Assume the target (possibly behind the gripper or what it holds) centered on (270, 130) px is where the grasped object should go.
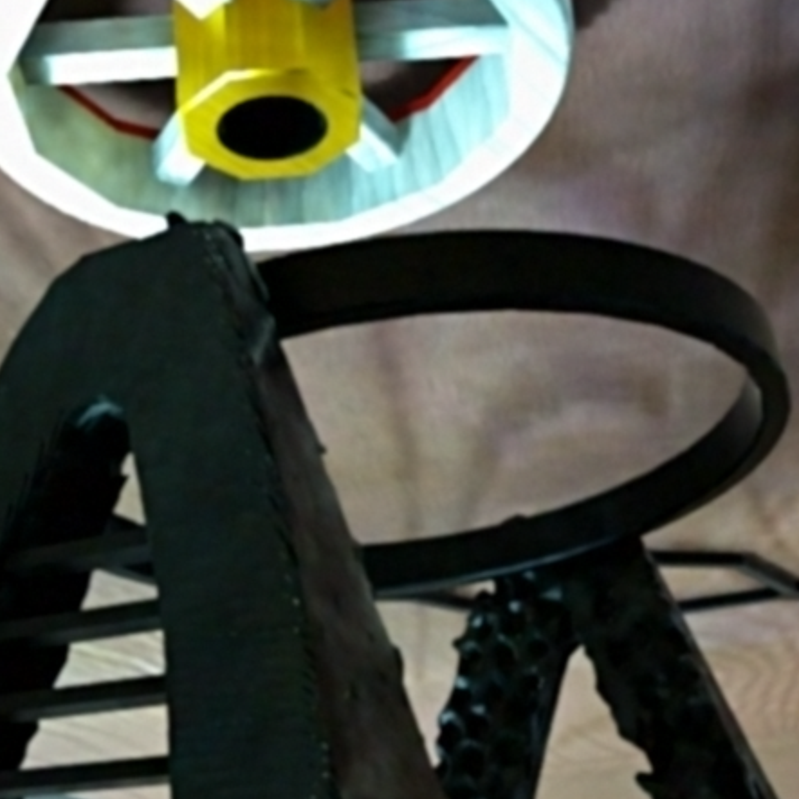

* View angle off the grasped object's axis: 66.5°
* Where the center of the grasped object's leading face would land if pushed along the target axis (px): [369, 135]
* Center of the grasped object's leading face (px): [402, 426]
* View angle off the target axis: 54.7°
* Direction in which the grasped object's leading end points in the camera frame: [-0.11, -0.89, 0.44]

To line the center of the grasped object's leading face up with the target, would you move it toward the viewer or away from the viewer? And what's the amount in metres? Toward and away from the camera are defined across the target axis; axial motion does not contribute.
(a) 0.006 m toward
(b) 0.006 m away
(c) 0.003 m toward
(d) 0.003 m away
c

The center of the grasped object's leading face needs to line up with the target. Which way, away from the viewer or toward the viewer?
Toward
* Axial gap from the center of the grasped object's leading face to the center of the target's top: 0.034 m
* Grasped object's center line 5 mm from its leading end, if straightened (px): [407, 474]
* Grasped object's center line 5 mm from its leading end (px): [408, 474]

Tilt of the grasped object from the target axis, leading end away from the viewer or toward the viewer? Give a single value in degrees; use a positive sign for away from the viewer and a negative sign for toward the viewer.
1.0

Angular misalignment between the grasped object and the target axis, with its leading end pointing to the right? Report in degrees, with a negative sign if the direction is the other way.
-1.1

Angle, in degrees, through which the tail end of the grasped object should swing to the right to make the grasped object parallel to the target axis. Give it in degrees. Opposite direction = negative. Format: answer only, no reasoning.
-1.1
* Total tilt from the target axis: 1.5°
